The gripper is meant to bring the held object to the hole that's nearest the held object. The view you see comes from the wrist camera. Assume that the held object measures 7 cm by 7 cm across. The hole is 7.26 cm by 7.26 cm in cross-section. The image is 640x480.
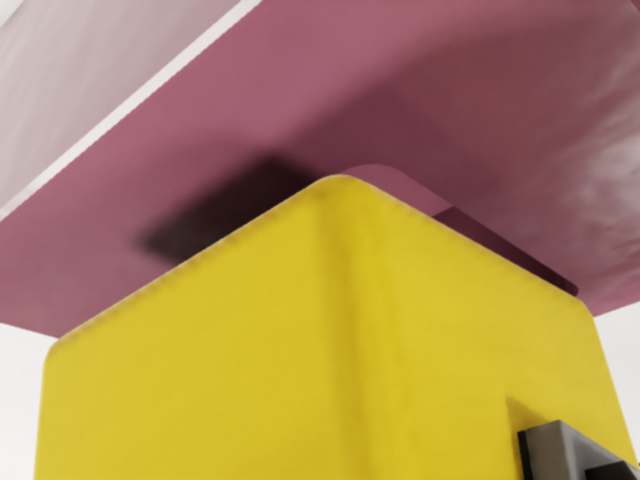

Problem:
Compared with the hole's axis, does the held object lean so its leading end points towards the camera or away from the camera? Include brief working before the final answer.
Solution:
Leading end at (322, 314)
20 mm back along its center line: (335, 428)
If it were straight, that would be at (330, 427)
The difference has a component of 1.1 px away from the camera
At about 1.82 px/mm, that's 1.1 / 1.82 = 0.6 mm
Its tail end leans asin(0.6 / 20) = 2° that way, so its leading end points towards the camera
So: towards
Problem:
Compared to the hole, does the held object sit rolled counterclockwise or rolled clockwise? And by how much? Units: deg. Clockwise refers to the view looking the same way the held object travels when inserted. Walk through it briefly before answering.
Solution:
Across its leading end, its midline runs from (202, 370) to (482, 239)
Matched to the hole, that would run from (202, 370) to (482, 239)
So it's rolled about 0°
So: 0°
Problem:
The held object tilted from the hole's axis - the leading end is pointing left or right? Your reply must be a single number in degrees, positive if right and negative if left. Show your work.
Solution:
Leading end at (322, 314)
20 mm back along its center line: (335, 428)
If it were straight, that would be at (330, 427)
The difference has a component of 4.8 px right
At about 6.23 px/mm, that's 4.8 / 6.23 = 0.8 mm
Its tail end leans asin(0.8 / 20) = 2° that way, so its leading end points left
So: -2
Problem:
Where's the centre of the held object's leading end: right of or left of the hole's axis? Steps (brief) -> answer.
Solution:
Leading end at (322, 314), hole at (349, 304)
Gap along the axis ≈ 12.2 mm
Pushed straight in, it lands at (318, 253)
Its miss has a component of 27.3 px left
Scale that way ≈ 5.11 px/mm
Offset = 27.3 / 5.11 = 5.3 mm
So: left
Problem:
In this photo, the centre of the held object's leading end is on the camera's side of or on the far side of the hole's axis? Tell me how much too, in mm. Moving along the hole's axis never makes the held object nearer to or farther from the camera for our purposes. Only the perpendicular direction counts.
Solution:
camera's side, 22.5 mm
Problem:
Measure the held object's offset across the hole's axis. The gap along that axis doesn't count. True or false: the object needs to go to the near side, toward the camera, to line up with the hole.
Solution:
False
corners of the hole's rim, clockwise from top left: (100, 315), (372, 153), (589, 294), (337, 388)
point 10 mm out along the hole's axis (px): (354, 349)
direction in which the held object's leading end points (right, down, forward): [-0.10, -0.87, 0.49]
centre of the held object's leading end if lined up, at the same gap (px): (354, 359)
